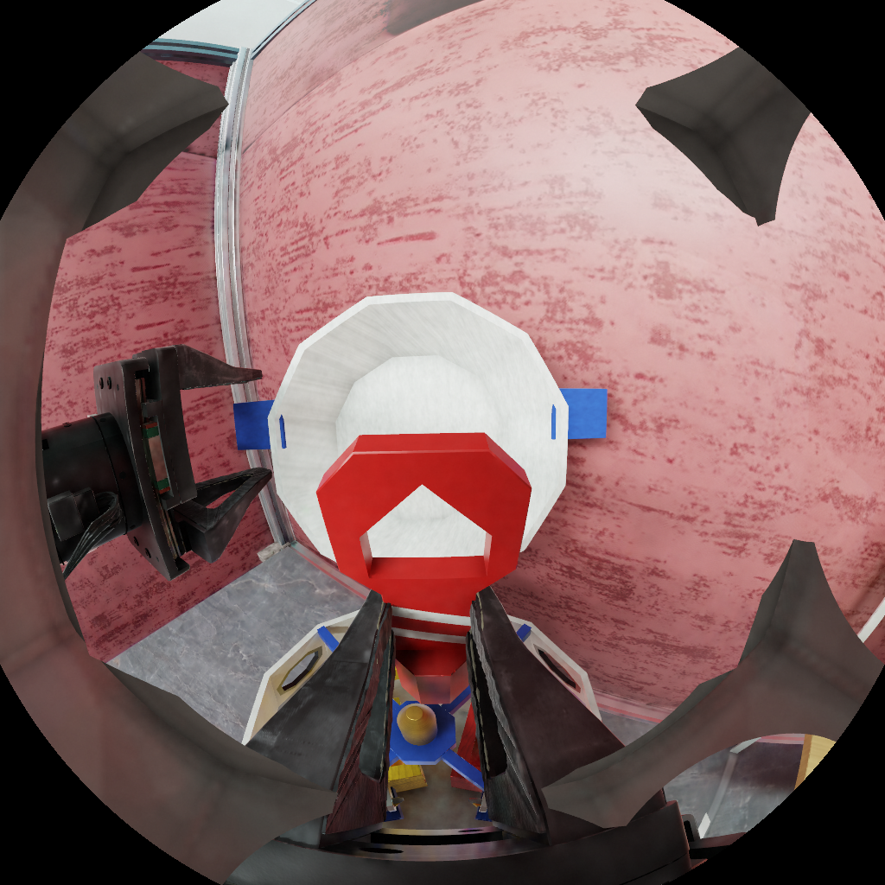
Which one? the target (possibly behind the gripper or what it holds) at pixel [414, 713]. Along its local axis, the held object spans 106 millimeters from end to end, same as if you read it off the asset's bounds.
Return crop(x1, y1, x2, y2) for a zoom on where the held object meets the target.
crop(370, 600, 500, 730)
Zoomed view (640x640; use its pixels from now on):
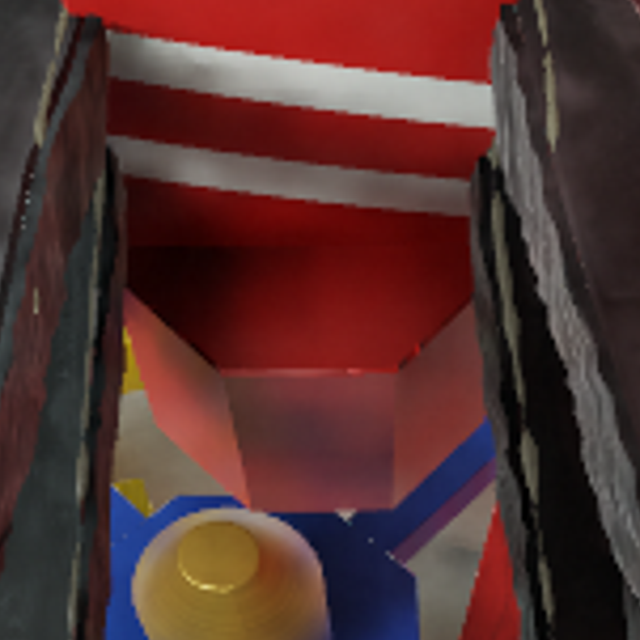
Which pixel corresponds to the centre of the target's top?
(218, 555)
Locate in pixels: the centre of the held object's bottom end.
(319, 370)
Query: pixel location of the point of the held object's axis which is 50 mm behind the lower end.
(297, 64)
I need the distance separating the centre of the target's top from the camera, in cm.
15.7 cm
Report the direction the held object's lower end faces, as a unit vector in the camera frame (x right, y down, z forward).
[0.01, 0.87, 0.49]
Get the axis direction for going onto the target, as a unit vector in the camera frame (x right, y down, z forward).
[0.03, 0.91, 0.41]
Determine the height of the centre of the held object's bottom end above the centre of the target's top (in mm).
16 mm
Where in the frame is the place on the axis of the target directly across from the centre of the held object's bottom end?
(200, 488)
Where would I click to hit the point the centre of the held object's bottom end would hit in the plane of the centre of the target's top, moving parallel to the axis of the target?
(327, 445)
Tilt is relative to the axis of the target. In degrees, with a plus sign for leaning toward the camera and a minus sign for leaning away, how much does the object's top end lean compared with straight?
+5°
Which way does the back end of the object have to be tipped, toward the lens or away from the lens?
Away from the lens
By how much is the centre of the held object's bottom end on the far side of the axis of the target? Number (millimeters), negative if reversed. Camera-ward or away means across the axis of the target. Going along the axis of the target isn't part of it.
10
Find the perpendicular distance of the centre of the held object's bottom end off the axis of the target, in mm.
15 mm
